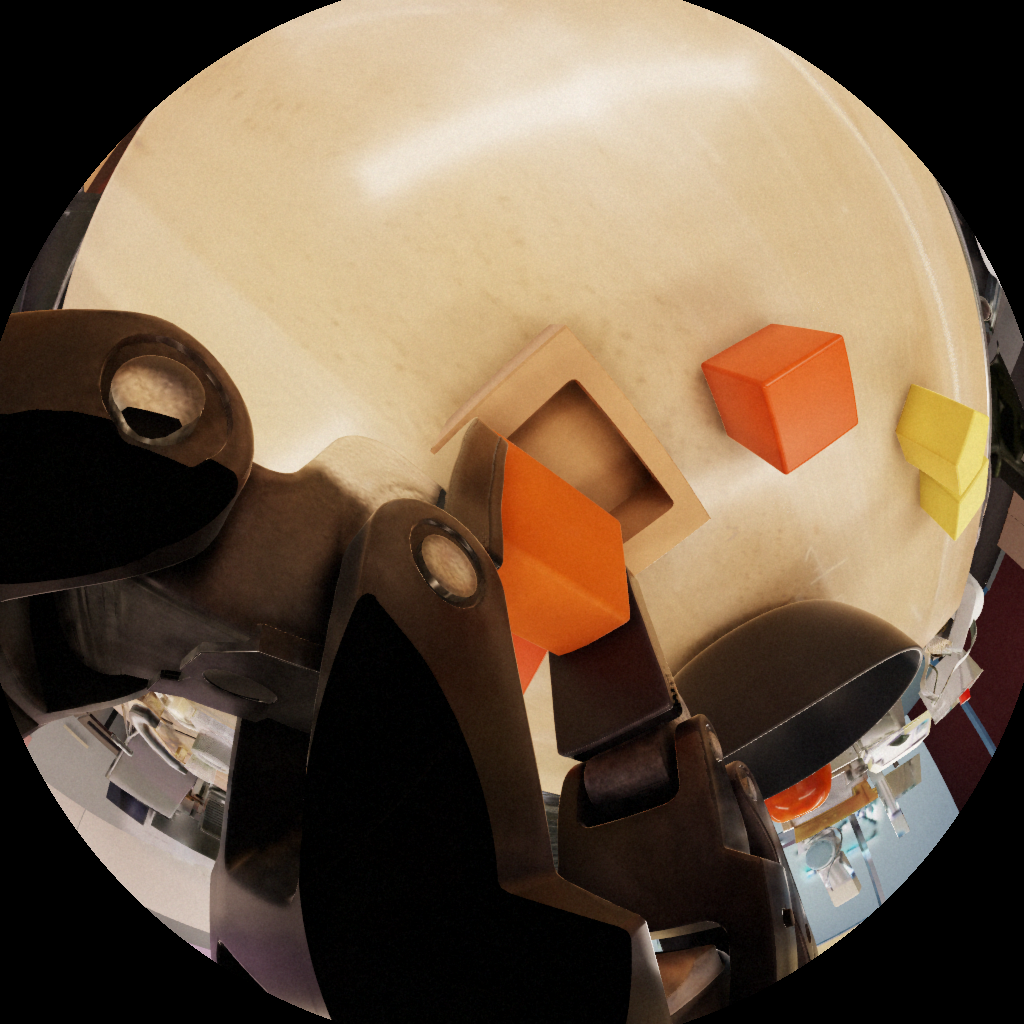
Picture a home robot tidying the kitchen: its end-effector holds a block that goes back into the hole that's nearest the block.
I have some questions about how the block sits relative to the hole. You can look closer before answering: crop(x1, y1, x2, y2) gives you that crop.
crop(260, 230, 710, 680)
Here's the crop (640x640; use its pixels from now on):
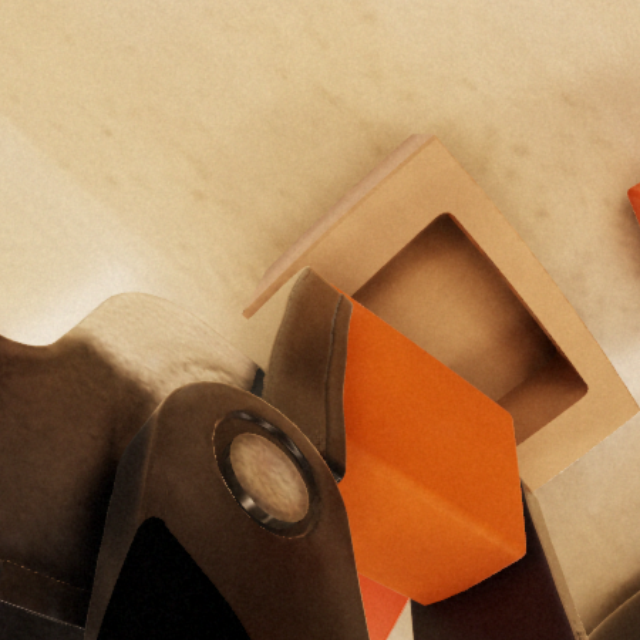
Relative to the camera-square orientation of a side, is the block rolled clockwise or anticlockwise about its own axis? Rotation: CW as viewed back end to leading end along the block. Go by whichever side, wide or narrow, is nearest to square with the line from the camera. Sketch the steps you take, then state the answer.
Across its leading end, its midline runs from (287, 321) to (474, 448)
Square to the camera, that would run from (270, 374) to (504, 403)
So it's rolled about 32° clockwise
So: Clockwise
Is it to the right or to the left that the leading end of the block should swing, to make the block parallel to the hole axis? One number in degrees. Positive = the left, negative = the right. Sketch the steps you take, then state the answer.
Leading end at (387, 388)
20 mm back along its center line: (376, 479)
If it were straight, that would be at (398, 463)
The difference has a component of 26.8 px to the left
At about 7.89 px/mm, that's 26.8 / 7.89 = 3.4 mm
Its back end leans asin(3.4 / 20) = 10° that way, so its leading end points to the right
So: +10
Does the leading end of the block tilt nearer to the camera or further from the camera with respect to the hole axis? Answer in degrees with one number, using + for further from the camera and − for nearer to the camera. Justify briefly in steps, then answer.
Leading end at (387, 388)
20 mm back along its center line: (376, 479)
If it were straight, that would be at (398, 463)
The difference has a component of 10.2 px further from the camera
At about 6.46 px/mm, that's 10.2 / 6.46 = 1.6 mm
Its back end leans asin(1.6 / 20) = 5° that way, so its leading end points nearer to the camera
So: -5
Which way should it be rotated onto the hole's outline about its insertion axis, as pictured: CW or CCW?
CW
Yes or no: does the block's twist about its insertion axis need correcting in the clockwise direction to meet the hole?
Yes
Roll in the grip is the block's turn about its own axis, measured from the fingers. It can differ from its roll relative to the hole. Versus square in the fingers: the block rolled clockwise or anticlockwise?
Anticlockwise
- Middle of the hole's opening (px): (473, 352)
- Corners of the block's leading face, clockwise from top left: (323, 274), (514, 413), (436, 478), (256, 363)
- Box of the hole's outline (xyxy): [331, 208, 591, 467]
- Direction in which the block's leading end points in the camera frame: [0.12, -0.59, 0.80]
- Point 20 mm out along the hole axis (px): (505, 414)
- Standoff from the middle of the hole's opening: 4.0 mm
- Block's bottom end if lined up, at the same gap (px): (478, 362)
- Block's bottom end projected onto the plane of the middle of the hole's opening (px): (385, 377)
